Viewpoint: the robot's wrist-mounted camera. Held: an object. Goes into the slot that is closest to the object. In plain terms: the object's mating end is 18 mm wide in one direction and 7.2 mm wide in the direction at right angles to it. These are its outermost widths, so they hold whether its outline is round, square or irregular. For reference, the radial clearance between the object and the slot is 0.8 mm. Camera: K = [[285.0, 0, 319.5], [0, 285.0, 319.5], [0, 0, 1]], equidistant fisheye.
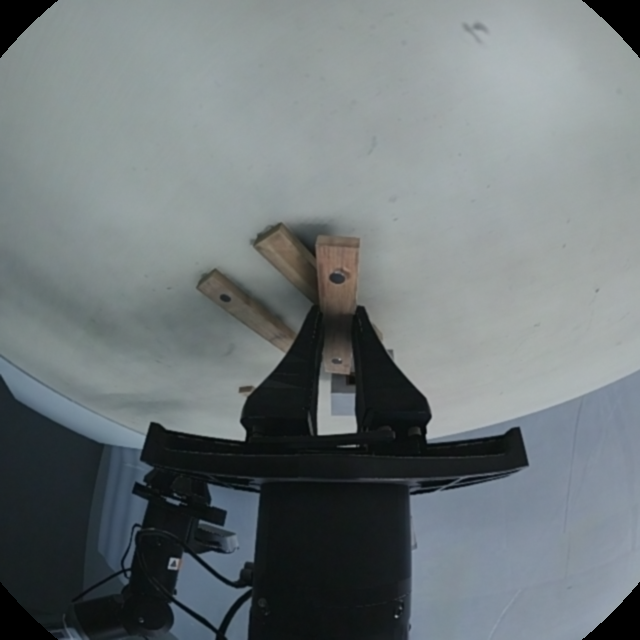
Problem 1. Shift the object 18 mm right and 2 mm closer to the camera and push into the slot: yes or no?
No. Turn the object 7 deg counterclockwise, as seen from its rear end. Then make that move, and push it straight in.
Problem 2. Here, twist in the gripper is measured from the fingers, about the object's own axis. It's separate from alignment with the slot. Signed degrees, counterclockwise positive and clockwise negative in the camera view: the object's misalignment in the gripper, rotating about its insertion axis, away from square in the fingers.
-7°
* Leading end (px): (337, 368)
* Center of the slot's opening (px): (362, 378)
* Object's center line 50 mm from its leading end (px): (337, 326)
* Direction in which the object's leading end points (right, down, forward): [0.05, 0.61, 0.79]
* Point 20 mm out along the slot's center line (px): (365, 365)
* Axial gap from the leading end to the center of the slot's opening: 7 mm
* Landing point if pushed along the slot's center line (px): (337, 373)
